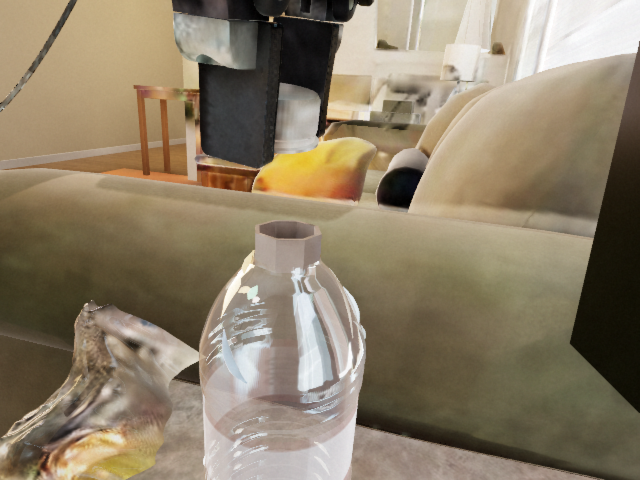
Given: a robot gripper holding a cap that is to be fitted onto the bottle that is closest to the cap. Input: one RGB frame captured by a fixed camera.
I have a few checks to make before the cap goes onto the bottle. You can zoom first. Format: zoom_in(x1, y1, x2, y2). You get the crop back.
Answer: zoom_in(170, 80, 350, 260)
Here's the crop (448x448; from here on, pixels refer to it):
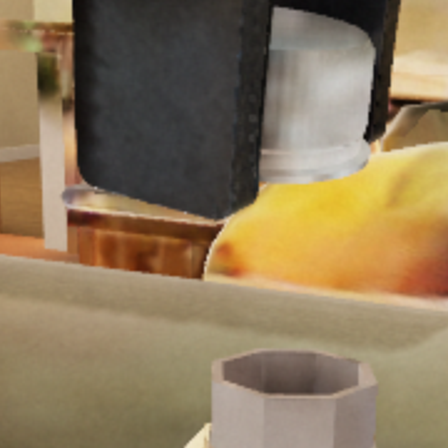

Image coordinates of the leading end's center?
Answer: (255, 146)

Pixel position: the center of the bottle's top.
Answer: (293, 371)

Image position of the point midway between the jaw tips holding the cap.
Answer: (249, 161)

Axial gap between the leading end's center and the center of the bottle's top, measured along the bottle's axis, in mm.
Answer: 30.7 mm

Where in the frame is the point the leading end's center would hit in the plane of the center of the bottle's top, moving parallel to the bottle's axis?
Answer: (250, 365)

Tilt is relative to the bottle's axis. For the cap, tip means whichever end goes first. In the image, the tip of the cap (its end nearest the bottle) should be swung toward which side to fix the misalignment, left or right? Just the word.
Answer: right

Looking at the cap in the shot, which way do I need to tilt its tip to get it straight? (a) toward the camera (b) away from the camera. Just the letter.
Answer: a

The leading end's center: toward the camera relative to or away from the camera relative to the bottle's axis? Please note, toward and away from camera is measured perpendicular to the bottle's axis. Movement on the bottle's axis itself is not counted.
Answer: away

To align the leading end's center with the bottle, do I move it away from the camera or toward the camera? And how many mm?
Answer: toward, 2.2 mm
